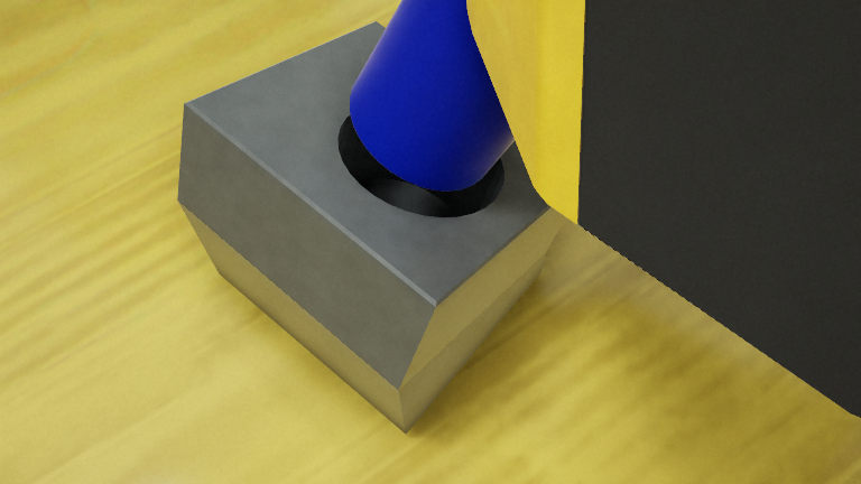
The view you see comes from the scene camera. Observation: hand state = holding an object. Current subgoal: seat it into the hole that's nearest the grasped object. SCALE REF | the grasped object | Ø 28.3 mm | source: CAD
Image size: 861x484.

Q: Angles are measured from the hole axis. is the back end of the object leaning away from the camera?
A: no
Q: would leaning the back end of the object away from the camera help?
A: yes
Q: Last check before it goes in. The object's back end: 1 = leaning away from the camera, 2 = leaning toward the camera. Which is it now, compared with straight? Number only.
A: 2
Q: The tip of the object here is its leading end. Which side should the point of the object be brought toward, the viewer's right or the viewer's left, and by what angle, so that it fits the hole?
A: The viewer's right, 12°
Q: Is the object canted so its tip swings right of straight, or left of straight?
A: Left
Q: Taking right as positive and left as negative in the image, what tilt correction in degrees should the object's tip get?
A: 12°
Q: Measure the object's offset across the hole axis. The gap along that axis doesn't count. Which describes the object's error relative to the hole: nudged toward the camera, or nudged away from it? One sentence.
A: It's nudged away from the camera.
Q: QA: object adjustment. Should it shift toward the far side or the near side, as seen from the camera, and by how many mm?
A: Near side, 1 mm
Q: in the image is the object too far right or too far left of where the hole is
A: too far left
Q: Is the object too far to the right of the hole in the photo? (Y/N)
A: N
